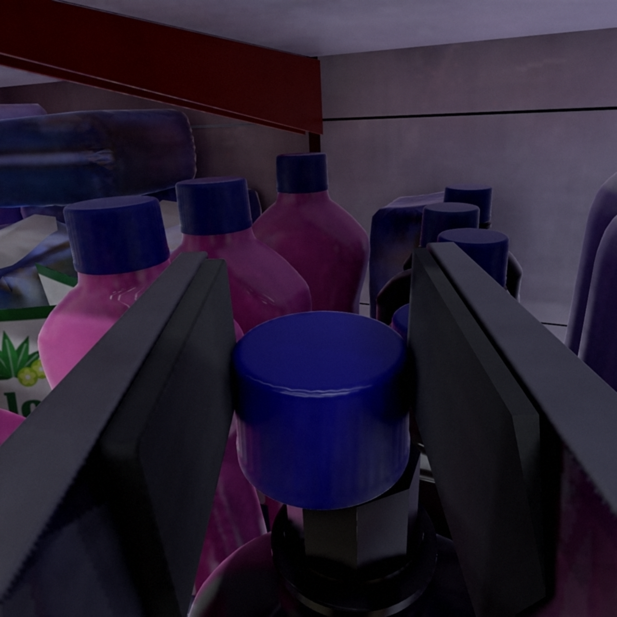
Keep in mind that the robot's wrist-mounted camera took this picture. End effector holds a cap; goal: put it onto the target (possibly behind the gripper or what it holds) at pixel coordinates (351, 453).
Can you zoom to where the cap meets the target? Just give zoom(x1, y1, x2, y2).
zoom(130, 267, 480, 617)
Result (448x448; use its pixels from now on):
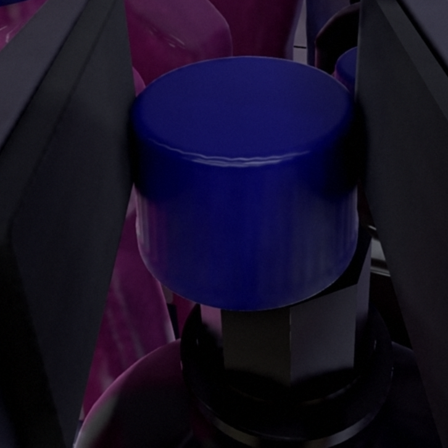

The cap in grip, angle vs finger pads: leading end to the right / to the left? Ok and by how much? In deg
0°
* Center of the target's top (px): (283, 238)
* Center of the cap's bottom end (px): (246, 226)
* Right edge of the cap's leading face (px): (356, 226)
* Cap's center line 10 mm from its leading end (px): (244, 162)
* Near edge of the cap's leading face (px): (245, 312)
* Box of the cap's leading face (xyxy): [138, 165, 357, 311]
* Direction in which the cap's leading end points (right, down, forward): [0.04, 0.92, 0.40]
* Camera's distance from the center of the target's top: 8.3 cm
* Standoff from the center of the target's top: 1.9 mm
